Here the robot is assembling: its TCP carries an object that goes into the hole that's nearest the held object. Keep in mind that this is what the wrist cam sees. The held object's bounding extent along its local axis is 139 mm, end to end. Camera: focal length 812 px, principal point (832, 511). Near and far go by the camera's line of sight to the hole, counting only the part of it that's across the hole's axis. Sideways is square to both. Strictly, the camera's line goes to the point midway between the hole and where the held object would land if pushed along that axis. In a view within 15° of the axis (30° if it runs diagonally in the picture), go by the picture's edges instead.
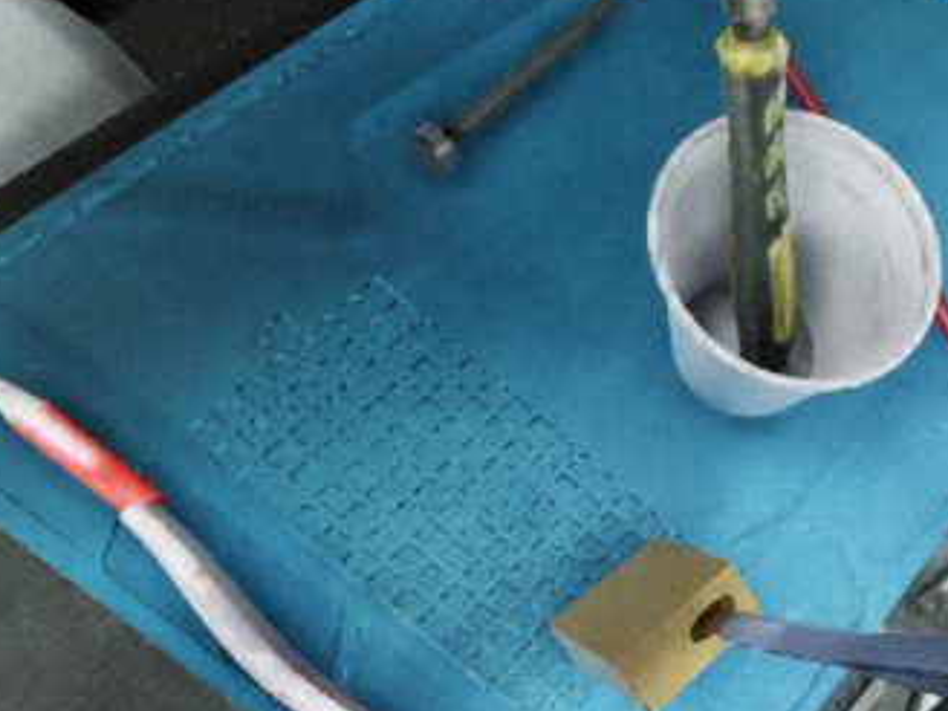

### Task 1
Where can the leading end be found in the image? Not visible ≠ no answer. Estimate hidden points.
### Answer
(725, 623)
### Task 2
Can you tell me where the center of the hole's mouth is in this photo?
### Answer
(712, 618)
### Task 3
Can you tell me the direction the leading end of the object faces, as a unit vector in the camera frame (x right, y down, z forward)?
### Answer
[-0.67, -0.02, 0.74]
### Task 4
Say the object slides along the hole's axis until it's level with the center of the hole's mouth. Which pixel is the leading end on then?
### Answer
(721, 622)
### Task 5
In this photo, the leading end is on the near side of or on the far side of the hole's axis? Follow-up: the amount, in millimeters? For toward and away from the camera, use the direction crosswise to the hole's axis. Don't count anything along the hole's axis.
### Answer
3 mm to the far side
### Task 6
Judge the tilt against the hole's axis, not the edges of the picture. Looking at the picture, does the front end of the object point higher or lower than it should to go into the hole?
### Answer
lower
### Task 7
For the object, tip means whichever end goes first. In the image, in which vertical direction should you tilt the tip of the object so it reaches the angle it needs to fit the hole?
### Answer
Up
